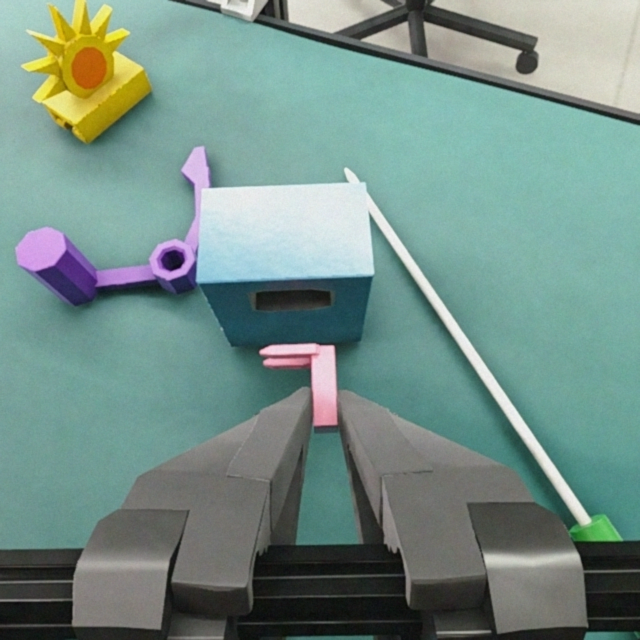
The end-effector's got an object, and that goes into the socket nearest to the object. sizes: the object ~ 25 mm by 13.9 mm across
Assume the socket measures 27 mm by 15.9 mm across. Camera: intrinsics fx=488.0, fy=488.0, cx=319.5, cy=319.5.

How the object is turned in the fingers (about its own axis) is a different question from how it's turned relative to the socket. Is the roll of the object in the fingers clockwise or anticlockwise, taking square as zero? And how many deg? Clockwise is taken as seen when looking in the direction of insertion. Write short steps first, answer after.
Across its leading end, its midline runs from (261, 353) to (333, 351)
Square in the fingers, that would run from (262, 354) to (333, 351)
So it's rolled about 0°
Answer: 0°

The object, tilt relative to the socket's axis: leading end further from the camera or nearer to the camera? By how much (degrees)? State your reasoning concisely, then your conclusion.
Leading end at (297, 352)
10 mm back along its center line: (298, 379)
If it were straight, that would be at (298, 380)
The difference has a component of 0.5 px nearer to the camera
At about 0.83 px/mm, that's 0.5 / 0.83 = 0.6 mm
Its rear end leans asin(0.6 / 10) = 3° that way, so its leading end points further from the camera
Answer: 3° further

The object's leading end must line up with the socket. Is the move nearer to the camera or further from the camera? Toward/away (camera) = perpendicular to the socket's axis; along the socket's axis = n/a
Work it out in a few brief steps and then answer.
Leading end at (297, 352), socket at (292, 300)
Gap along the axis ≈ 16.8 mm
Pushed straight in, it lands at (296, 308)
Its miss has a component of 8.2 px further from the camera
Scale that way ≈ 1.2 px/mm
Offset = 8.2 / 1.2 = 6.8 mm
Answer: Nearer

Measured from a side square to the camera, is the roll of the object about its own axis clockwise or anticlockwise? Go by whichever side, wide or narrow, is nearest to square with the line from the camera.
Anticlockwise
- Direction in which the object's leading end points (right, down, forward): [-0.04, -0.89, 0.45]
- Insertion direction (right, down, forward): [-0.04, -0.92, 0.39]
